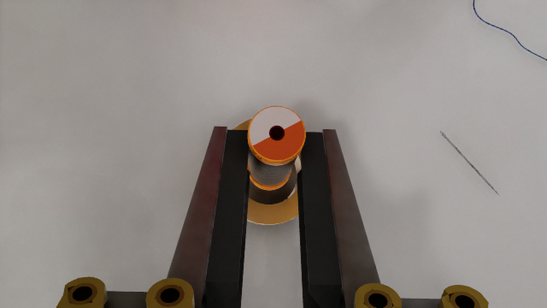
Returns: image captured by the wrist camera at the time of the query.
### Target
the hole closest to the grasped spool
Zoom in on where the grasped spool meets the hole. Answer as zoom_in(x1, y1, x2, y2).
zoom_in(200, 110, 320, 230)
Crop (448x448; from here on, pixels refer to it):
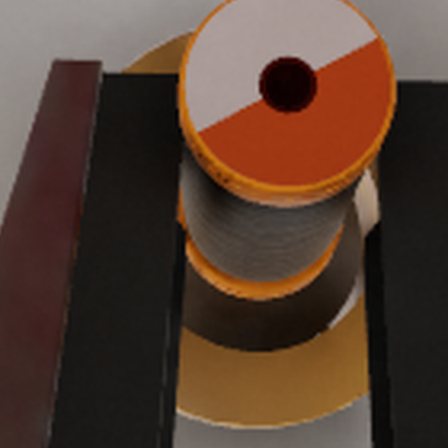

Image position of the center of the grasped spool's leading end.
[259, 219]

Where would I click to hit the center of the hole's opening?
[254, 221]

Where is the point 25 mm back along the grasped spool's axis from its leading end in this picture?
[269, 171]

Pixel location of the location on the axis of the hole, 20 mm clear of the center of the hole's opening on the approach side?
[265, 203]

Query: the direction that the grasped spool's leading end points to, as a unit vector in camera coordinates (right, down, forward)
[-0.05, 0.21, 0.98]

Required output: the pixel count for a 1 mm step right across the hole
9.1

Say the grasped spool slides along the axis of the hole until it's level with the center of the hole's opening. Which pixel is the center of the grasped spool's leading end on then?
[257, 222]

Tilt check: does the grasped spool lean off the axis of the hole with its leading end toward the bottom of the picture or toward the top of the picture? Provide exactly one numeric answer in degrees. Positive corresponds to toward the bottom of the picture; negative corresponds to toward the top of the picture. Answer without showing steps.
5
